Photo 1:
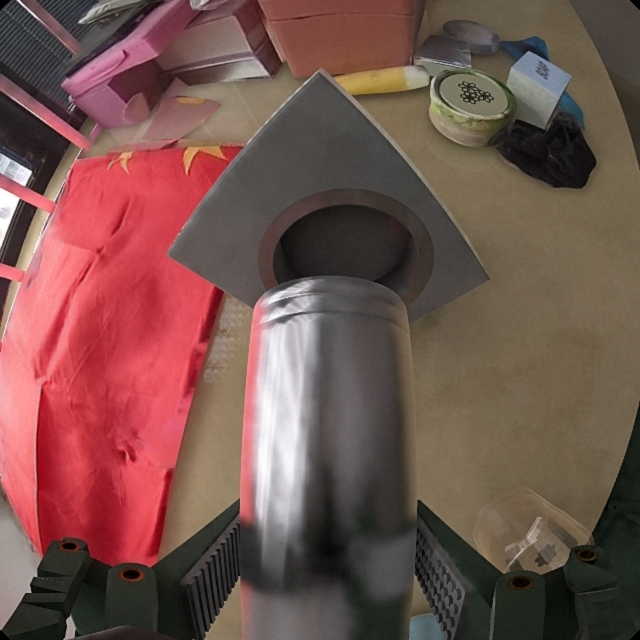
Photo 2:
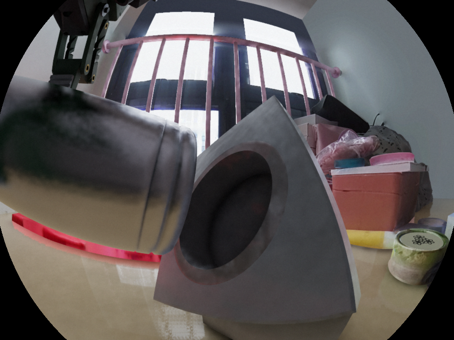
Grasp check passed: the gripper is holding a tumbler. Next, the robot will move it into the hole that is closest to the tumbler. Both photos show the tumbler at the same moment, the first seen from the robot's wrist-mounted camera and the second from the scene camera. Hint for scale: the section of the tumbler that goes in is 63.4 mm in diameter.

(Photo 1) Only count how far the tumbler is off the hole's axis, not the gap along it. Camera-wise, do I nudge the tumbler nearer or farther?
nearer
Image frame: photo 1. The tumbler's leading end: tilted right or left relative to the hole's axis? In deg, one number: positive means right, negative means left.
0.6
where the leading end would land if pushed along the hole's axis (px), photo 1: (330, 279)
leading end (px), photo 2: (173, 191)
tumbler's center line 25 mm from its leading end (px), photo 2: (124, 178)
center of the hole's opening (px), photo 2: (215, 203)
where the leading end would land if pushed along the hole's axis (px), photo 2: (204, 208)
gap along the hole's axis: 20.2 mm
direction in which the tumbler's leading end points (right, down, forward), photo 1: [0.02, -0.92, 0.40]
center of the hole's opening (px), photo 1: (346, 269)
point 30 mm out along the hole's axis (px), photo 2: (164, 173)
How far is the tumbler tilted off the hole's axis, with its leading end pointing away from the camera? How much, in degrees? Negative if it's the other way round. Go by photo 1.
-17.0
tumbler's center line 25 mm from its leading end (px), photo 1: (330, 370)
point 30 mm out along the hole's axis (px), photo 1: (349, 320)
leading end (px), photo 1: (330, 312)
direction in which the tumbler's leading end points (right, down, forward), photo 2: [0.82, 0.27, 0.50]
